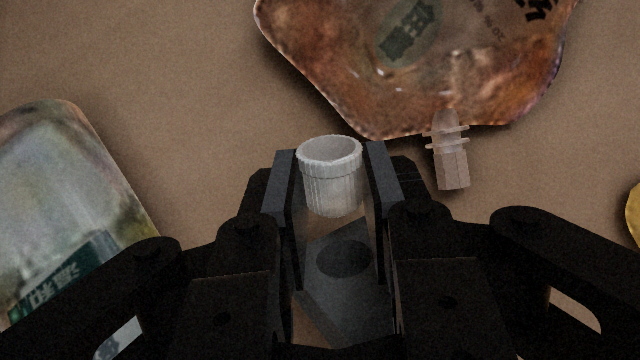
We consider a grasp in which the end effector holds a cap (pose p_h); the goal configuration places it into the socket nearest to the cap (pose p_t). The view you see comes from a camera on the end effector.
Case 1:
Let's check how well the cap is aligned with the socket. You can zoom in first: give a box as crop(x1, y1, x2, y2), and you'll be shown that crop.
crop(200, 120, 420, 340)
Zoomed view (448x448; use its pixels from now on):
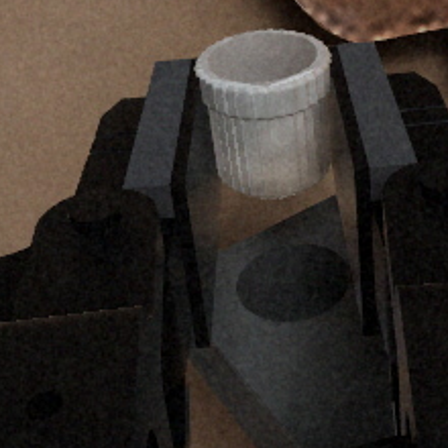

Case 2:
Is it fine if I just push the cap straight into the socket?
Not yet. Swing the cap's back end 4 degrees to the left, pivoting on its leading end. Shift the cap 1.7 mm toward the viewer. Then slide it straight in.

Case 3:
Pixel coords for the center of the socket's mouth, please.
x=292, y=280

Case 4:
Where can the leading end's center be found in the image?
x=274, y=170

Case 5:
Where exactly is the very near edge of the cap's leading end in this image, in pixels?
x=280, y=203

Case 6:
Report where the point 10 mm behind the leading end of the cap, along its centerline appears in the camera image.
x=268, y=108

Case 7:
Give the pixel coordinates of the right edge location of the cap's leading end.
x=331, y=163

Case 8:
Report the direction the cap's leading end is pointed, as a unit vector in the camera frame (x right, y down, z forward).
[0.10, 0.87, 0.49]

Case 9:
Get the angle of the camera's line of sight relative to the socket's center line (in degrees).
50 degrees

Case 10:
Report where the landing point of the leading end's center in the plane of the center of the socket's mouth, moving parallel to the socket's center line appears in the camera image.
x=293, y=273

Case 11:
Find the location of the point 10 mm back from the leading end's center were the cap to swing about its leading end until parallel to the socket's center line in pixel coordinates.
x=263, y=110
